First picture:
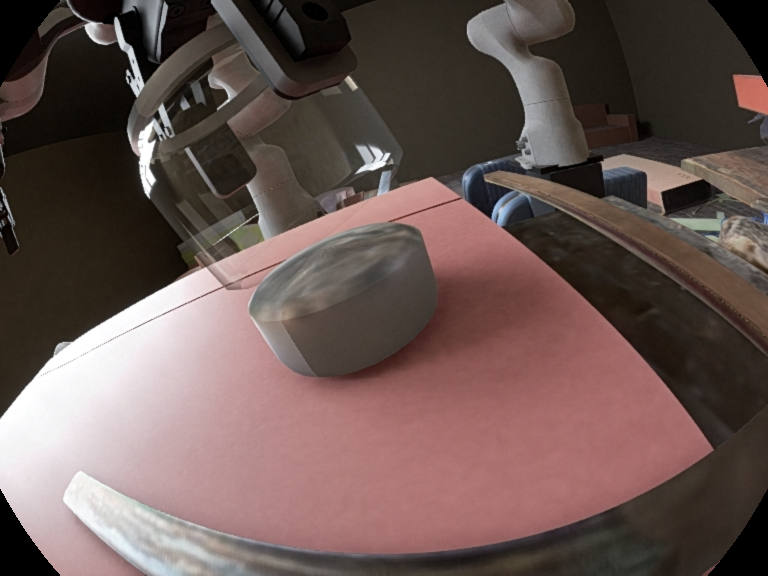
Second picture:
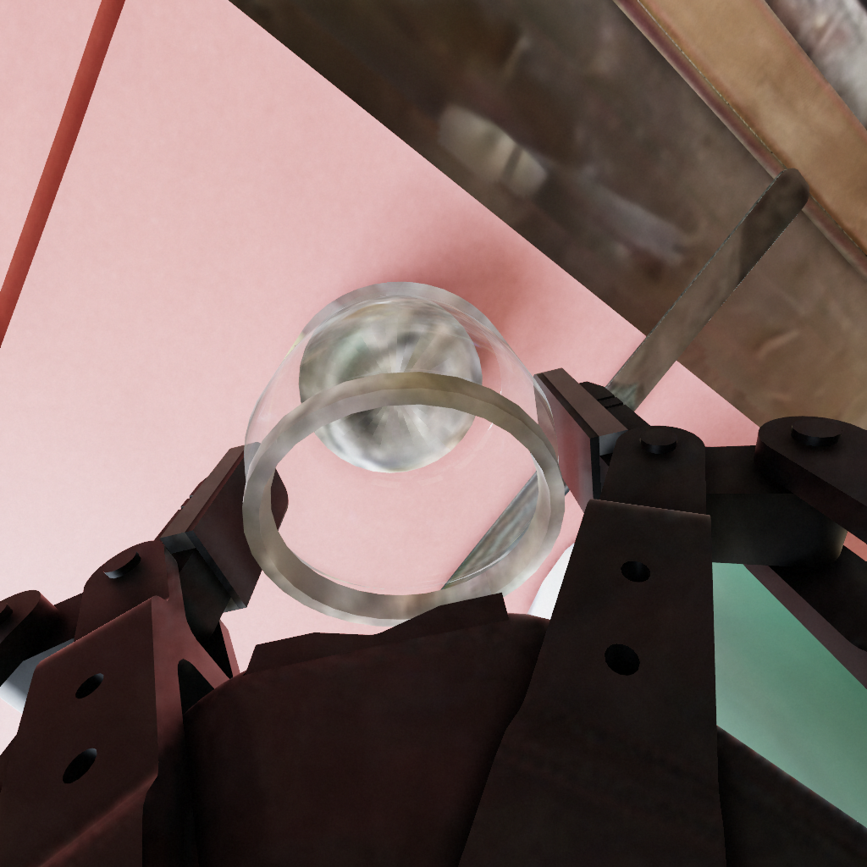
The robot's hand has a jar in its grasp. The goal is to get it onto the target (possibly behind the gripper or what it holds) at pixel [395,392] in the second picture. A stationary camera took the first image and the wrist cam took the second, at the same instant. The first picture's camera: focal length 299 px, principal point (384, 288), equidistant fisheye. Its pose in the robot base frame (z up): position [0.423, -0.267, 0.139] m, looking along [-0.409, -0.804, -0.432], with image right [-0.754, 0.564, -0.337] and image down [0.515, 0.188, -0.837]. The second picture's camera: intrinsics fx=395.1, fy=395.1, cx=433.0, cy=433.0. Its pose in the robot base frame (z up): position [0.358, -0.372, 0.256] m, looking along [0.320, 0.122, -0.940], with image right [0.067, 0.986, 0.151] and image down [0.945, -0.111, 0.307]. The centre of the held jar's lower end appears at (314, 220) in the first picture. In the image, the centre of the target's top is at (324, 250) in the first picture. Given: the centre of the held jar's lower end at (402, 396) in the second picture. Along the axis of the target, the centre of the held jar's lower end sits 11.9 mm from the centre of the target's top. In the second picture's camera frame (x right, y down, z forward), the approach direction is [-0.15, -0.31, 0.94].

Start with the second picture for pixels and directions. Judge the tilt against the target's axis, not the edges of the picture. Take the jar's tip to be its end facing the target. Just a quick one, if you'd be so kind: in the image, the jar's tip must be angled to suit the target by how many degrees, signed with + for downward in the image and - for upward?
+13°

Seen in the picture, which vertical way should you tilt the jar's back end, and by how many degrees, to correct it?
Up, 13°

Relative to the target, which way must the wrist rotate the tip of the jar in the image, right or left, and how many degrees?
Left, 3 degrees

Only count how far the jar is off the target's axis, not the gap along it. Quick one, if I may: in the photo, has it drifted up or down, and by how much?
Up, 0.9 mm

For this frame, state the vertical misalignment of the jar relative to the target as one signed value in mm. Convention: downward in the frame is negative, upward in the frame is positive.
+0.9 mm

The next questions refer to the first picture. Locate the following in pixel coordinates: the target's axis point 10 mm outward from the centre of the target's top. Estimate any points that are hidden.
(313, 225)

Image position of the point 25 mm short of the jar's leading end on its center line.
(271, 163)

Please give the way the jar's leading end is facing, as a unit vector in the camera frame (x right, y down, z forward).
[0.54, 0.71, 0.45]

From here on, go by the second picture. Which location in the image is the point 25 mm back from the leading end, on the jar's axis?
(404, 435)

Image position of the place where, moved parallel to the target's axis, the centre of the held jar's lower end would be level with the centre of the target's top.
(400, 389)

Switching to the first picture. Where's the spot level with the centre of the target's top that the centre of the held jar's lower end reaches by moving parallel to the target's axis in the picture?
(328, 249)

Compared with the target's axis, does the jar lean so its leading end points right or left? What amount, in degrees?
14 deg right

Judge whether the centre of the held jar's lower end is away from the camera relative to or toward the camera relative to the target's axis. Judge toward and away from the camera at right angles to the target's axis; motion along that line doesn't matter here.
toward
